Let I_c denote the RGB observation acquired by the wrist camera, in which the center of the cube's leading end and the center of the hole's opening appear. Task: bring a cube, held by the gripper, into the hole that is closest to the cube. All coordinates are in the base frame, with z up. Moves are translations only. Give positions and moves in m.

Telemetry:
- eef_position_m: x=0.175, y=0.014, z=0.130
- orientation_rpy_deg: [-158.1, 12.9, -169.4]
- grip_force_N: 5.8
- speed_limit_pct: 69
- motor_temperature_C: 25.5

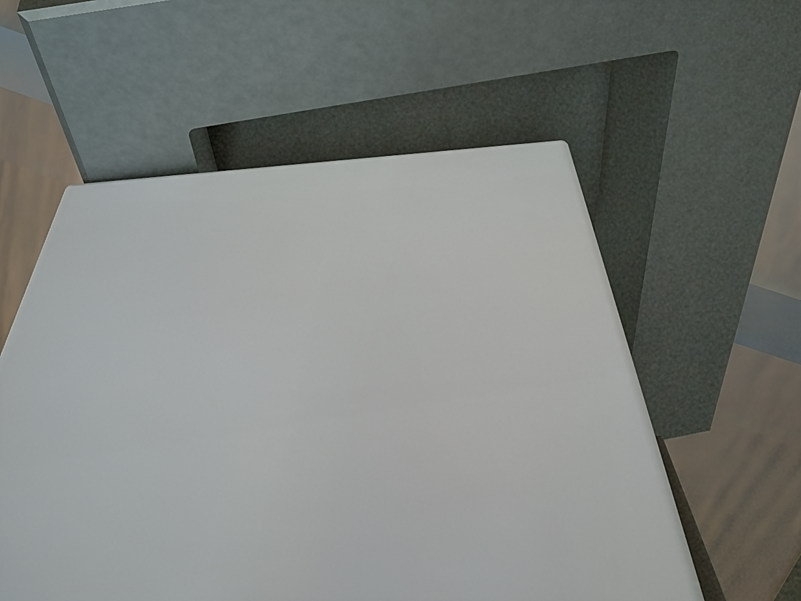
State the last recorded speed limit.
69%
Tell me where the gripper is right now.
x=0.175, y=0.014, z=0.130
